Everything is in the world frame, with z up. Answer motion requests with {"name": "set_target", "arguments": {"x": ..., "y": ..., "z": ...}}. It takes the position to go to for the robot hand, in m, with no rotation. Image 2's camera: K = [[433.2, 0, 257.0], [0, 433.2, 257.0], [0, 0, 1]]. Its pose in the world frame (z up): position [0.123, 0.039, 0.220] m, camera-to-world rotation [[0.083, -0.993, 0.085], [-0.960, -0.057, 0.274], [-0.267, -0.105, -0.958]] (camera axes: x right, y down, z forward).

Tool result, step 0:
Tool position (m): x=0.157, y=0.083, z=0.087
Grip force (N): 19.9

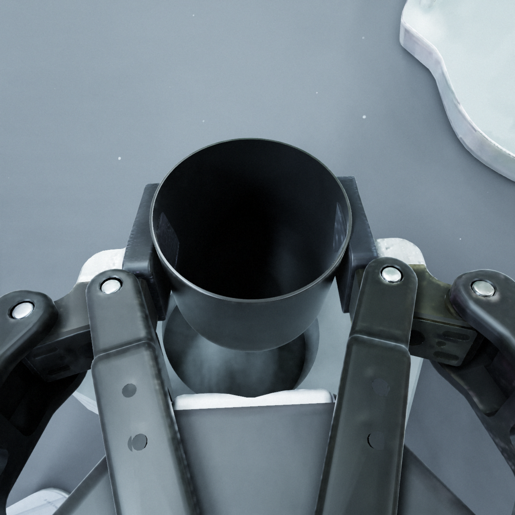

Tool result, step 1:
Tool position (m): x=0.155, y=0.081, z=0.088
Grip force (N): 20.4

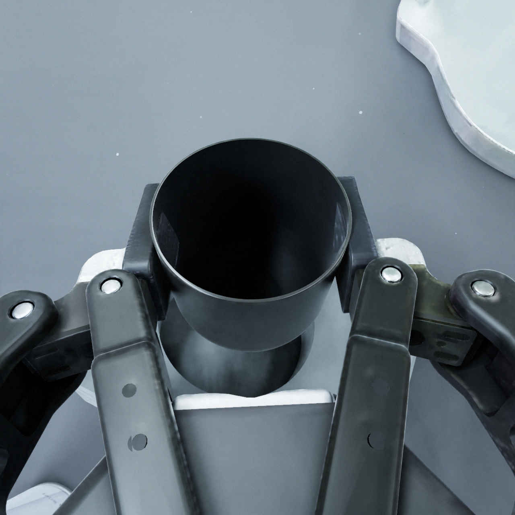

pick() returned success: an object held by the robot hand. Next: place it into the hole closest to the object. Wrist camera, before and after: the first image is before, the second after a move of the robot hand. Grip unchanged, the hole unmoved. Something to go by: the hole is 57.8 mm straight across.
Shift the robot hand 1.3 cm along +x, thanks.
{"name": "set_target", "arguments": {"x": 0.168, "y": 0.081, "z": 0.088}}

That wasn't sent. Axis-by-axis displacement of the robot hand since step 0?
x=-0.002, y=-0.002, z=0.001

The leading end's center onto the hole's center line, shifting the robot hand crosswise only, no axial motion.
{"name": "set_target", "arguments": {"x": 0.149, "y": 0.083, "z": 0.092}}
